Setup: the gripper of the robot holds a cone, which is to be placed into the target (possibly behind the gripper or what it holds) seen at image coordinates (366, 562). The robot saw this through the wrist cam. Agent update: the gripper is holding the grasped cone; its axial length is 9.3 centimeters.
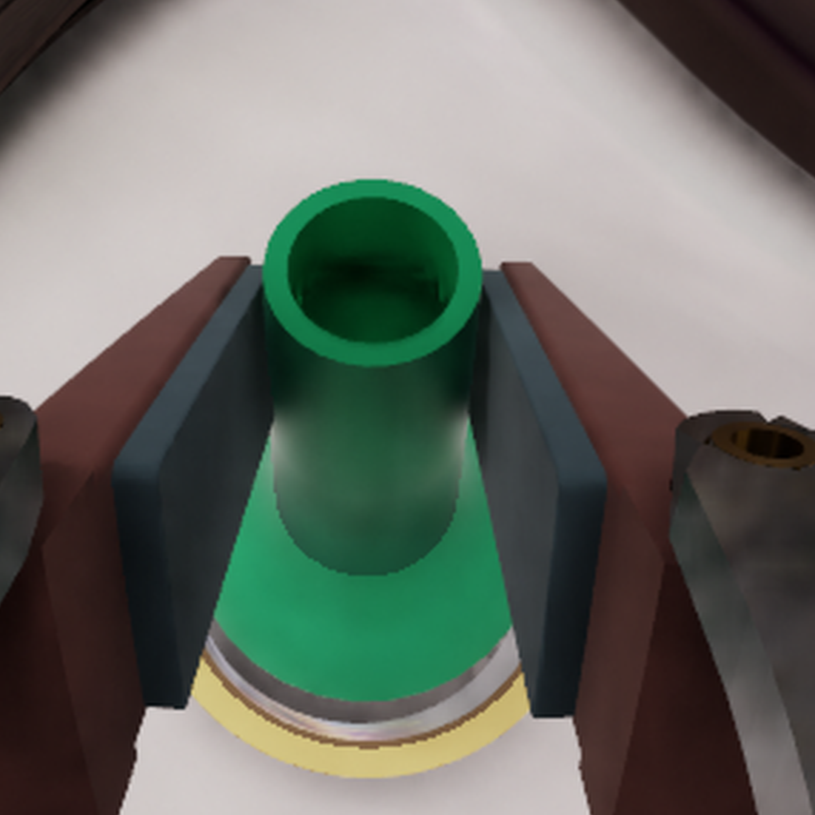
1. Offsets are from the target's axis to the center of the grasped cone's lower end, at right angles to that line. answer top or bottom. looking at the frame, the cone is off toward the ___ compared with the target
top
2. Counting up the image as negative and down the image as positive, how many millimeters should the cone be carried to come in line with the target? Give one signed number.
+6.5 mm
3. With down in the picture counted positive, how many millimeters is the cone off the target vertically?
-6.5 mm
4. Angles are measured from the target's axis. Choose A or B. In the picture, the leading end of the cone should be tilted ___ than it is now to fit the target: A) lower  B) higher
B
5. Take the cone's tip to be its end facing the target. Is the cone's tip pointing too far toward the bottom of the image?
Yes
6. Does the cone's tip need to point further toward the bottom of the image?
No
